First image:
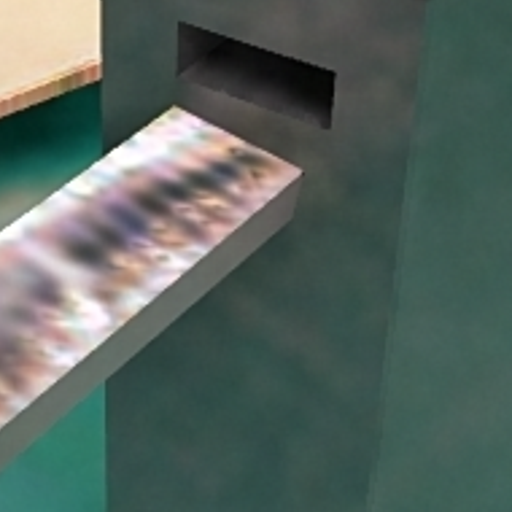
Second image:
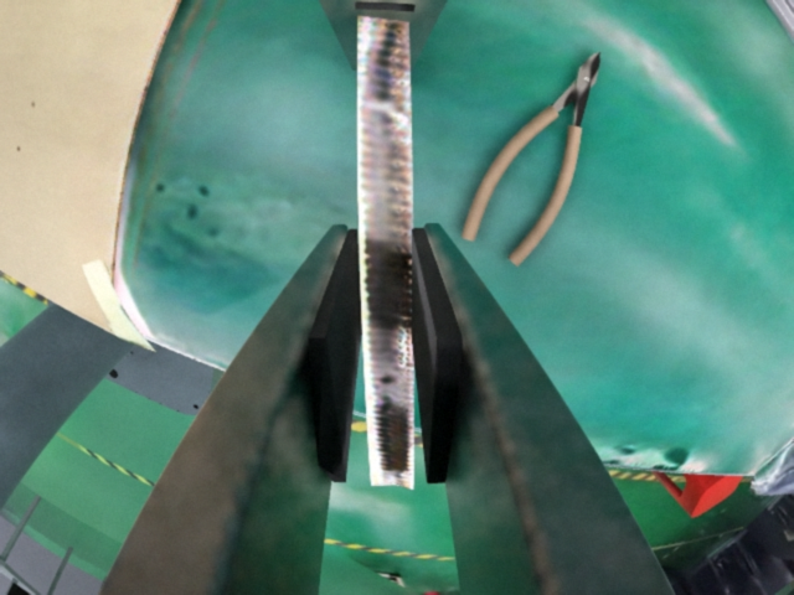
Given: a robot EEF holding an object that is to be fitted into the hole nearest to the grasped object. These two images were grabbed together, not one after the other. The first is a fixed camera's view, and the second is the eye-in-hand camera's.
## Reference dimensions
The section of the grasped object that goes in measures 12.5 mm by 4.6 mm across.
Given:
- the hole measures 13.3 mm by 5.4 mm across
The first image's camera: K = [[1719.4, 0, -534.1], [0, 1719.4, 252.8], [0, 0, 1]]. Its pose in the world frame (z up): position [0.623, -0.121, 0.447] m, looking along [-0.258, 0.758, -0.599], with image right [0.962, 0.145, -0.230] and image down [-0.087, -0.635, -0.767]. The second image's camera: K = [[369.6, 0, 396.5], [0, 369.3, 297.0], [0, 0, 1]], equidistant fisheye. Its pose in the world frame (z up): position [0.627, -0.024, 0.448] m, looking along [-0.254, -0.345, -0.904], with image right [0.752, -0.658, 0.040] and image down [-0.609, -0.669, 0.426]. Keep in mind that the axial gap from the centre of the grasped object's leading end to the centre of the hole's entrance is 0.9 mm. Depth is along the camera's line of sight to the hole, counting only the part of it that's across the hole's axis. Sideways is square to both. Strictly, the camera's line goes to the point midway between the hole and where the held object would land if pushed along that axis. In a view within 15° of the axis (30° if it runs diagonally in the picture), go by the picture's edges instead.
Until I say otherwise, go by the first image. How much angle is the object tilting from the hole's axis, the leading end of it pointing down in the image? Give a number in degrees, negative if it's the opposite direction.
1
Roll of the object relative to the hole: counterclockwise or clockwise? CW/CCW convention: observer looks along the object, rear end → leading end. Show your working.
Across its leading end, its midline runs from (170, 128) to (308, 186)
Matched to the hole, that would run from (169, 133) to (309, 181)
So it's rolled about 5° clockwise
Answer: Clockwise
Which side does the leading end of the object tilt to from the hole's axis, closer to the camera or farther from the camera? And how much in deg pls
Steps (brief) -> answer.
If it were straight, the object would be seen about 48° from end-on
It's seen about 41° from end-on
Its rear end leans 48 - 41 = 7° closer to the camera, so its leading end points farther from the camera
Answer: Farther, 7°
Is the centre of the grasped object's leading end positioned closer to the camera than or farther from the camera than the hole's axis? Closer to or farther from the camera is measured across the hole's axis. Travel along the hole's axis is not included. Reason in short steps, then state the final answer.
The first image: leading end at (237, 156), hole at (252, 74)
The second image: leading end at (382, 19), hole at (384, 6)
Let g be the gap along the axis, d the offset away from the first image's camera, and s the offset downward in the first image
s ≈ 4.3 mm
In the first image it looks 4.9 mm out along the axis: 0.72 g + 0.7 d - 0.01 s = 4.9
In the second image it looks 3.4 mm out along the axis: 0.94 g + 0.27 d + 0.2 s = 3.4
Solving: g = 1.0 mm, d = 6.1 mm
Answer: Farther
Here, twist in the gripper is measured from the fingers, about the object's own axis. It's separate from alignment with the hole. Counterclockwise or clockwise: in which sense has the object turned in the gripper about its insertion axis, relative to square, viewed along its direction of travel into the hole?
Clockwise
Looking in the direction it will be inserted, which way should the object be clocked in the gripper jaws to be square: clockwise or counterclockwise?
Counterclockwise
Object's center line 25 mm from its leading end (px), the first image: (48, 303)
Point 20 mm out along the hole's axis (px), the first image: (84, 204)
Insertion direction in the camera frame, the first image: [0.78, -0.51, 0.36]
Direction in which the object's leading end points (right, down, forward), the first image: [0.76, -0.46, 0.46]
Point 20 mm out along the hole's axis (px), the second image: (379, 88)
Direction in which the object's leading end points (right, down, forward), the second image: [0.00, -0.94, -0.34]
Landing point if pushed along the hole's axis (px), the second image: (382, 16)
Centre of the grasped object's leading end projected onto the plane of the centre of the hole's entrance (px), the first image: (244, 151)
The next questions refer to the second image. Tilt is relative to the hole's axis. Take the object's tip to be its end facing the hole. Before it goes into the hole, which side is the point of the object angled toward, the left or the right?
It's angled toward the left.
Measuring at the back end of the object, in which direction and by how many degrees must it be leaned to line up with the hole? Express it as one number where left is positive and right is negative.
+3°
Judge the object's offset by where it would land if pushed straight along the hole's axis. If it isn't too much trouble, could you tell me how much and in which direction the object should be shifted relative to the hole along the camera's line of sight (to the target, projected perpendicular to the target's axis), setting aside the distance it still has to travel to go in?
7.5 mm toward the camera
